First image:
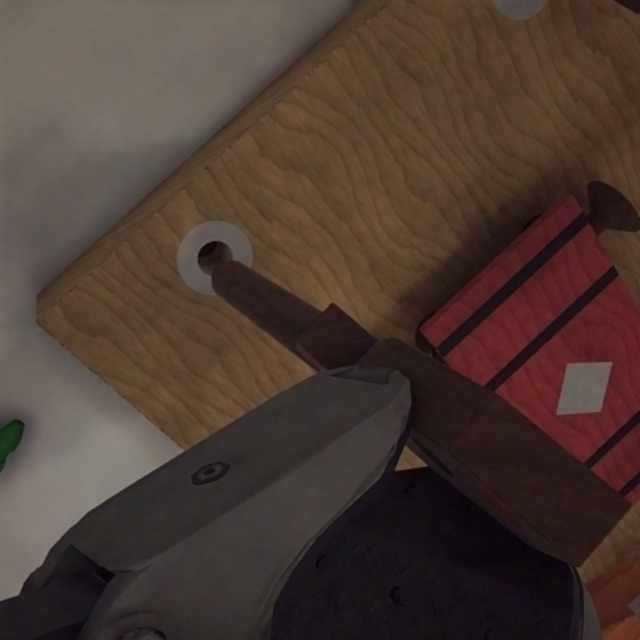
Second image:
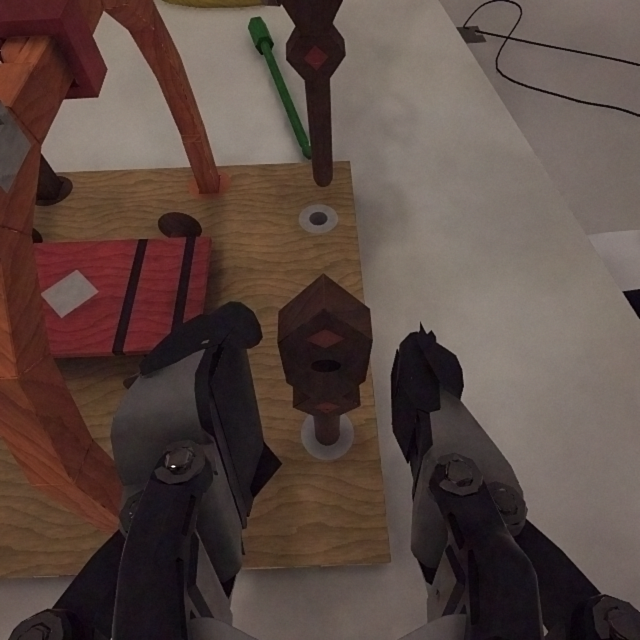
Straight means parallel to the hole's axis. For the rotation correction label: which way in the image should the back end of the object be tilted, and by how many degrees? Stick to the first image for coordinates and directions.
Left, 6°
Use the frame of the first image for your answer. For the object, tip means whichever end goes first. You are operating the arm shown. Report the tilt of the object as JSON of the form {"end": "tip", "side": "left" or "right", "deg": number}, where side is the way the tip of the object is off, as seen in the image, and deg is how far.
{"end": "tip", "side": "left", "deg": 6}
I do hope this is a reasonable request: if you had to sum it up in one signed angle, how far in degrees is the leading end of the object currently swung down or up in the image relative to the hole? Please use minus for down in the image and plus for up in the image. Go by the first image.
-2°
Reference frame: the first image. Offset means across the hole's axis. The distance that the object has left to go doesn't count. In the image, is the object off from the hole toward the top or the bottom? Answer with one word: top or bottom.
top
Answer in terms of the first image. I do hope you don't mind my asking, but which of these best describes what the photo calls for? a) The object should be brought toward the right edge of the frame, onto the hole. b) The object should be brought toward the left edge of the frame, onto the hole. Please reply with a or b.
a
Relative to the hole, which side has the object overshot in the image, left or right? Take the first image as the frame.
Left
